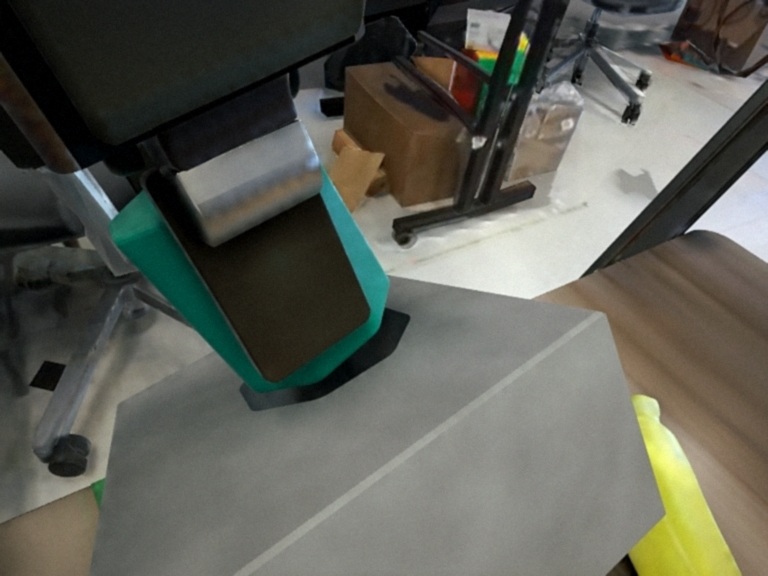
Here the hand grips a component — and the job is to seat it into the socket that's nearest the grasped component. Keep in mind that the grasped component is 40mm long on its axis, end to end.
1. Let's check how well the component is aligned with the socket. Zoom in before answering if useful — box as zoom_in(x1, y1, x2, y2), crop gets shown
zoom_in(230, 160, 520, 450)
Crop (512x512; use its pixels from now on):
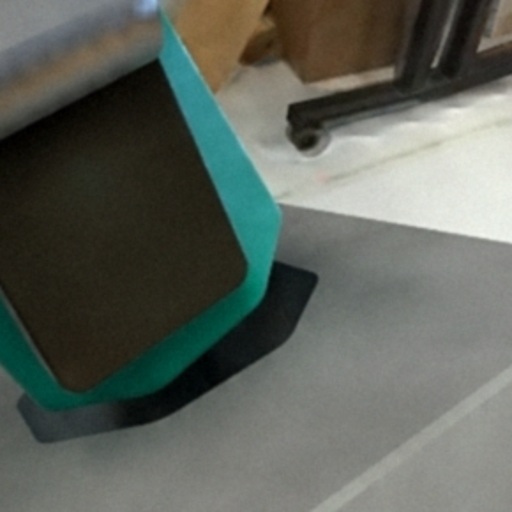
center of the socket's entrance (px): (166, 339)
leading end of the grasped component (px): (145, 288)
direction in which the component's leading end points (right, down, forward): [0.44, 0.72, 0.54]
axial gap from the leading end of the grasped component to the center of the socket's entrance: 7 mm
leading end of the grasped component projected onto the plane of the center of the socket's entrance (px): (169, 337)
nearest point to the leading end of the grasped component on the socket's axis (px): (141, 290)

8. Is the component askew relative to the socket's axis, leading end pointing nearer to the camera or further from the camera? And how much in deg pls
further, 15°

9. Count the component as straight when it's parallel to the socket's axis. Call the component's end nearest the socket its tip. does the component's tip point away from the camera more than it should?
yes

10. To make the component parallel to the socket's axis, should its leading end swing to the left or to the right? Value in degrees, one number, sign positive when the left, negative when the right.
+9

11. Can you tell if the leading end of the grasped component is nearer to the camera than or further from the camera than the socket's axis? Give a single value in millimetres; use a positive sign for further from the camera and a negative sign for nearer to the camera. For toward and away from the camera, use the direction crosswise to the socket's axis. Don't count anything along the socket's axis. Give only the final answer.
0

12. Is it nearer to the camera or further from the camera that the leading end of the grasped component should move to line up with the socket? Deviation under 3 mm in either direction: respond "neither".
neither
